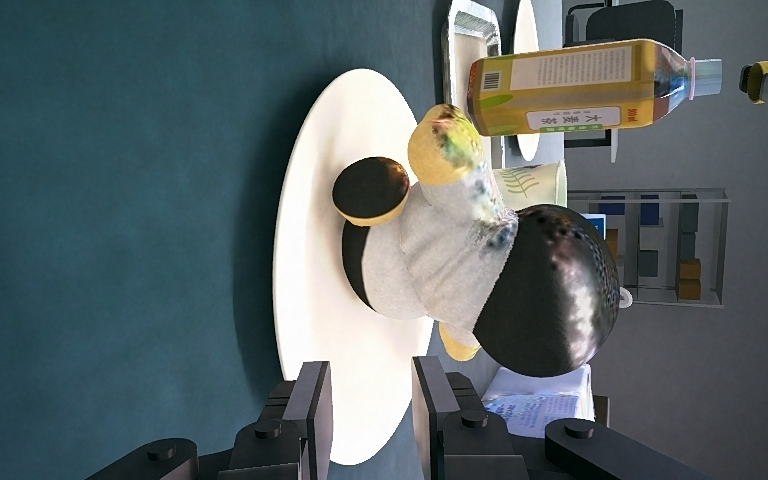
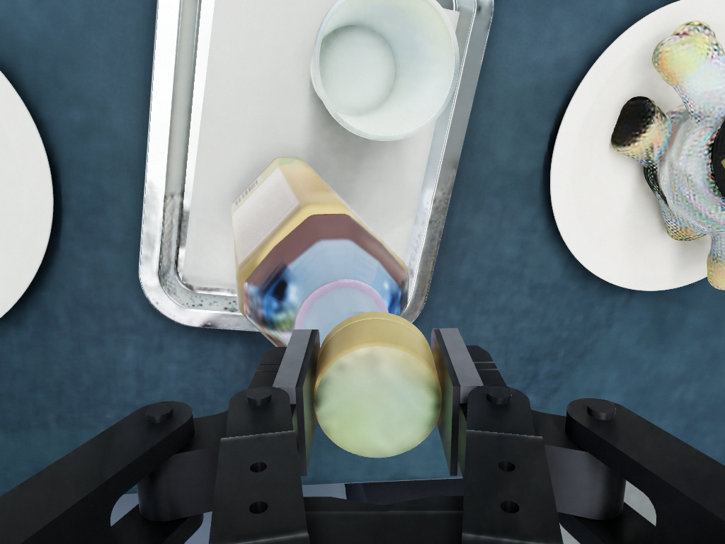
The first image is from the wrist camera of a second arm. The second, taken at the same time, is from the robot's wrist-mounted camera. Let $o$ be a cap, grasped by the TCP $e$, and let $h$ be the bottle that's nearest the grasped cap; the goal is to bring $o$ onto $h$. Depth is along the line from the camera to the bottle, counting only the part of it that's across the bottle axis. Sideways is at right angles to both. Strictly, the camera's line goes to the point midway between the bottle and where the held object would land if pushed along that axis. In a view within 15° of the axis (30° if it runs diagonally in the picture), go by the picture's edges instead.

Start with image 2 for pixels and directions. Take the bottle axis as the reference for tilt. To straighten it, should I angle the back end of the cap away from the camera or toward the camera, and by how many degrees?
Away from the camera, 7 degrees
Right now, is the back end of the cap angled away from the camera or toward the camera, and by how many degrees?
Toward the camera, 7 degrees
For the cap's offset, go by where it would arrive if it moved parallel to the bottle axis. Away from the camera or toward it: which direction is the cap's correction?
Away from the camera.
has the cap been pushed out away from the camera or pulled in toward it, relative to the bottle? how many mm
pulled in toward the camera, 6.8 mm
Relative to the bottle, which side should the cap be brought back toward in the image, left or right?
Left
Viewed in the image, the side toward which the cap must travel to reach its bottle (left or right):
Left
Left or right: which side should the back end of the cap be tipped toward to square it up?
Right
